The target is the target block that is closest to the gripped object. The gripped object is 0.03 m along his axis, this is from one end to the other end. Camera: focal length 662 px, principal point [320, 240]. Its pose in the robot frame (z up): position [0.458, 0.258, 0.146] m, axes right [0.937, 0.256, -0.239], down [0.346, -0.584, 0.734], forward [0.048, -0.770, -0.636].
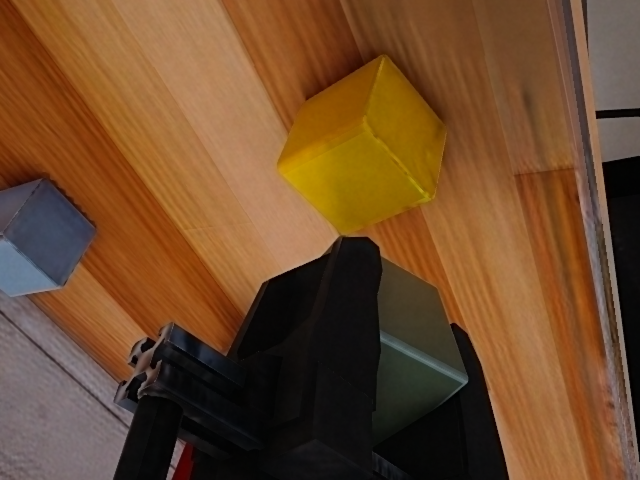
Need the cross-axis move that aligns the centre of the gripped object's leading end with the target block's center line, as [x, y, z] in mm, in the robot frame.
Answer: [-8.9, 11.0, 0.0]
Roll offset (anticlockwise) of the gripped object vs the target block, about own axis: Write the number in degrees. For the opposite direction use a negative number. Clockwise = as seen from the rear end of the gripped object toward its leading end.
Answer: 13
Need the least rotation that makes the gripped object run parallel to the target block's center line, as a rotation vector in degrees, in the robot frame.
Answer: [18, -13, 0]
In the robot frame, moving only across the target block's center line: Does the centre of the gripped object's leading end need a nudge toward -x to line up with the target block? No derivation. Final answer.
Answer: yes
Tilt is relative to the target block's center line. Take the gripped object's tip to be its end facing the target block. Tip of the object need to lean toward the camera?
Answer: Yes
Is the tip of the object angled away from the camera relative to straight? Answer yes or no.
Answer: yes
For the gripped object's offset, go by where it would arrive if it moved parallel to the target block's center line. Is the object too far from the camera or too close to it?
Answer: Too far from the camera, by 12.0 mm.
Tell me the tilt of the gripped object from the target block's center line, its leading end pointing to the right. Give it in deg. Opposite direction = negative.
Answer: -15
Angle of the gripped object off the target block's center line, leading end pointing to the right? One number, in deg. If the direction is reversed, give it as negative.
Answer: -15
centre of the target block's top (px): [352, 186]
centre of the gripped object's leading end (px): [352, 300]
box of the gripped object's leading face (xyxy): [266, 229, 439, 361]
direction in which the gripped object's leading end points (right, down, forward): [-0.07, -0.57, 0.82]
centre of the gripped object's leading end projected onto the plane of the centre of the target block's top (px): [372, 225]
